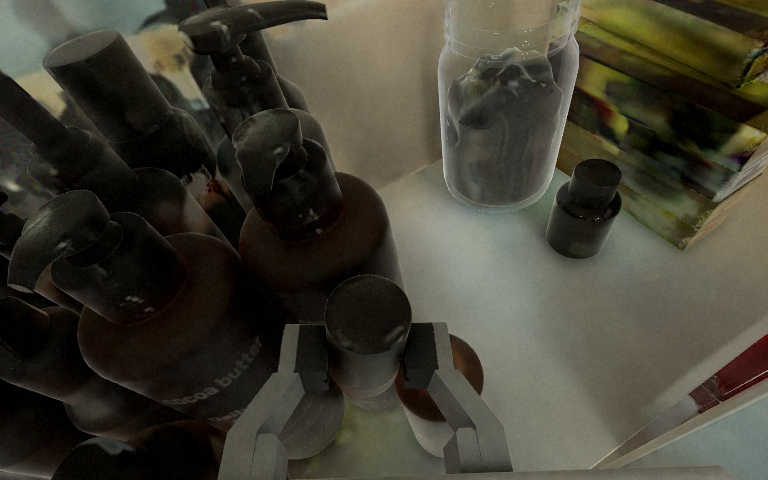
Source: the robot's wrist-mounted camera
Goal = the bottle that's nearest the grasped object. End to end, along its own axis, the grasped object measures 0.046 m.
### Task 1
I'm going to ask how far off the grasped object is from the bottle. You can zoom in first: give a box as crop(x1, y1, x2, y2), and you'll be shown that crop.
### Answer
crop(280, 160, 600, 480)
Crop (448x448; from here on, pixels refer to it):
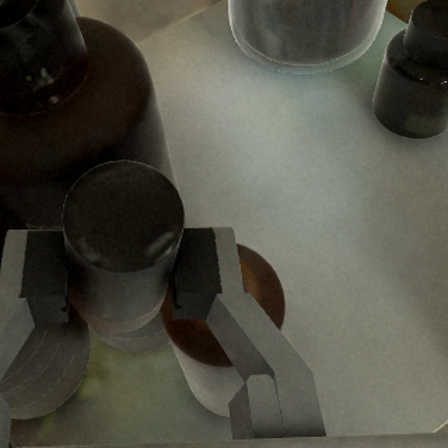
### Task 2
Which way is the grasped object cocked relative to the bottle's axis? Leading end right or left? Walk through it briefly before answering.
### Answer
Leading end at (118, 284)
30 mm back along its center line: (121, 241)
If it were straight, that would be at (92, 239)
The difference has a component of 27.0 px right
At about 4.18 px/mm, that's 27.0 / 4.18 = 6.5 mm
Its tail end leans asin(6.5 / 30) = 13° that way, so its leading end points left
Answer: left
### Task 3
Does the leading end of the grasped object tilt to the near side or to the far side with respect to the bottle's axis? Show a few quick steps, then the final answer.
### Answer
If it were straight, the grasped object would be seen about 24° from end-on
It's seen about 19° from end-on
Its tail end leans 24 - 19 = 5° to the near side, so its leading end points to the far side
Answer: far side
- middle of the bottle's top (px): (218, 291)
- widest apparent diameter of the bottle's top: 83 px
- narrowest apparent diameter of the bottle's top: 80 px
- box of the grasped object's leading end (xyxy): [70, 240, 165, 334]
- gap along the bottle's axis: 30.5 mm
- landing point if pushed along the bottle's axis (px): (137, 318)
